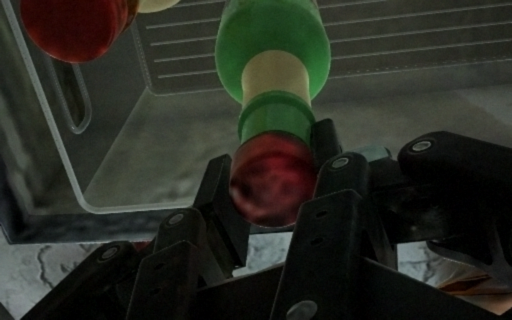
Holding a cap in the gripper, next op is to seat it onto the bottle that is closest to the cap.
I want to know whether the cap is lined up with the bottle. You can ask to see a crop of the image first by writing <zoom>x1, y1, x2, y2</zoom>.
<zoom>190, 80, 330, 220</zoom>
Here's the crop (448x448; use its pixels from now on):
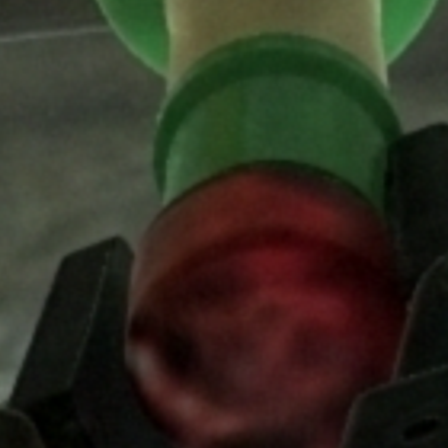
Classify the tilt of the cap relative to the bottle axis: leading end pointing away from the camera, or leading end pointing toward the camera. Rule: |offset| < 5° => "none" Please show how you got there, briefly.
If it were straight, the cap would be seen about 33° from end-on
It's seen about 31° from end-on
Its tail end leans 33 - 31 = 2° toward the camera, so its leading end points away from the camera
So: none
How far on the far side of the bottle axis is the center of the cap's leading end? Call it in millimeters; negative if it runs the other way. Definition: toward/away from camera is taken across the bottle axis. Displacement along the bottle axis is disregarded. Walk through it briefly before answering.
Leading end at (265, 285), bottle at (276, 262)
Gap along the axis ≈ 1.1 mm
Pushed straight on, it lands at (265, 279)
Its miss has a component of 16.7 px away from the camera
Scale that way ≈ 9.33 px/mm
Offset = 16.7 / 9.33 = 1.8 mm
So: 1.8
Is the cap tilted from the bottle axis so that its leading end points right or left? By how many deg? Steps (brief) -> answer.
Leading end at (265, 285)
10 mm back along its center line: (271, 345)
If it were straight, that would be at (262, 349)
The difference has a component of 9.2 px right
At about 11.73 px/mm, that's 9.2 / 11.73 = 0.8 mm
Its tail end leans asin(0.8 / 10) = 5° that way, so its leading end points left
So: left, 5°
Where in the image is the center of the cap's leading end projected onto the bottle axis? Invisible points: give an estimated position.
(275, 269)
